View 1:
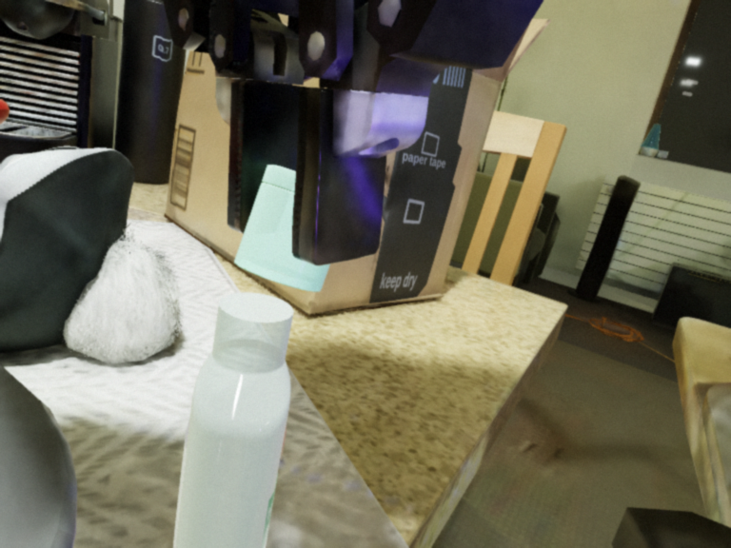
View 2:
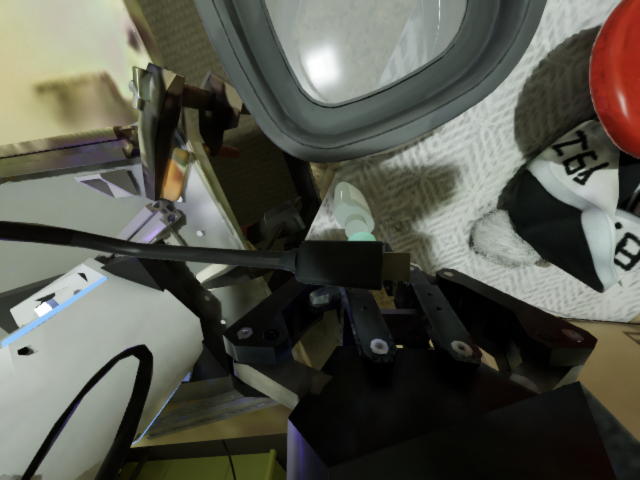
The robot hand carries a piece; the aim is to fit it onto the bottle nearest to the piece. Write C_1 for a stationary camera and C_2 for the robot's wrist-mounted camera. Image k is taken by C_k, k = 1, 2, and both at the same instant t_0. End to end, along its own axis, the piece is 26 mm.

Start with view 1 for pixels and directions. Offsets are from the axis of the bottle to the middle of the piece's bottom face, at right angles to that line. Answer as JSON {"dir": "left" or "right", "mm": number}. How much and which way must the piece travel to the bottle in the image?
{"dir": "left", "mm": 4}
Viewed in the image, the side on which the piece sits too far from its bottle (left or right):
Right
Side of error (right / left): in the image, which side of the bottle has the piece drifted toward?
Right
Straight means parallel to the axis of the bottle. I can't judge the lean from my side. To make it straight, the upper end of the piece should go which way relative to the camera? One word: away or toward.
toward
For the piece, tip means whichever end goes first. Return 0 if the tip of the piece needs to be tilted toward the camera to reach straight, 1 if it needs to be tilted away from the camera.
1
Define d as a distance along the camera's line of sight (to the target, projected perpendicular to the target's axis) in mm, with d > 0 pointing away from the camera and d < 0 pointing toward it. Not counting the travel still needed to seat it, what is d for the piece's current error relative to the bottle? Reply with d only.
8
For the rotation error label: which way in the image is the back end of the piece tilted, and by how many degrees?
Right, 10°
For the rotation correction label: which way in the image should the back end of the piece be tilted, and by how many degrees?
Left, 10°
